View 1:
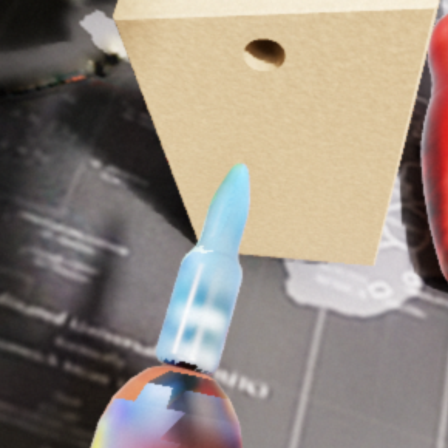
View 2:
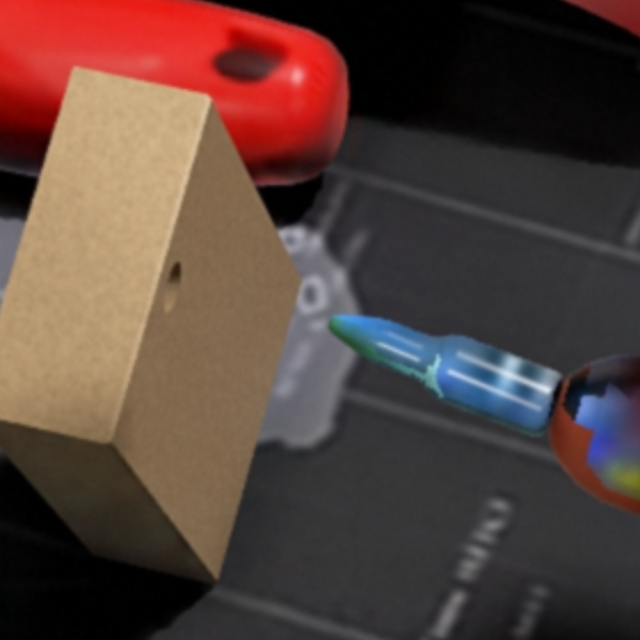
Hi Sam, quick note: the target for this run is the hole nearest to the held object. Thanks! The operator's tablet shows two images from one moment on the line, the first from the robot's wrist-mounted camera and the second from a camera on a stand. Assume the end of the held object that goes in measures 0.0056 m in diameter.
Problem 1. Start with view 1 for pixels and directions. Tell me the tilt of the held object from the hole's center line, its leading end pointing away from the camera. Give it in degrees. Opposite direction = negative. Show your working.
If it were straight, the held object would be seen about 55° from end-on
It's seen about 65° from end-on
Its tail end leans 65 - 55 = 10° further from the camera, so its leading end points nearer to the camera
So: -10
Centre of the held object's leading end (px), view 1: (240, 164)
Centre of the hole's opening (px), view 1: (264, 55)
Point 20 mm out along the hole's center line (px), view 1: (242, 164)
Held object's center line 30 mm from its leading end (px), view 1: (193, 376)
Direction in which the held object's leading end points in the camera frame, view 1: [0.23, -0.96, 0.19]
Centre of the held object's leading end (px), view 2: (329, 322)
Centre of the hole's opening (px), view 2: (172, 287)
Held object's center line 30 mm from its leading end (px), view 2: (563, 397)
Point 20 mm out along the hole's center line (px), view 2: (327, 321)
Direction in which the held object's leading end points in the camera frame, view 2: [-0.95, -0.30, 0.08]
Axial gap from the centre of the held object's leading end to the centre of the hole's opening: 20.3 mm
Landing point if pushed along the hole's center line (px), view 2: (171, 287)
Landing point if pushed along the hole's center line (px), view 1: (263, 53)
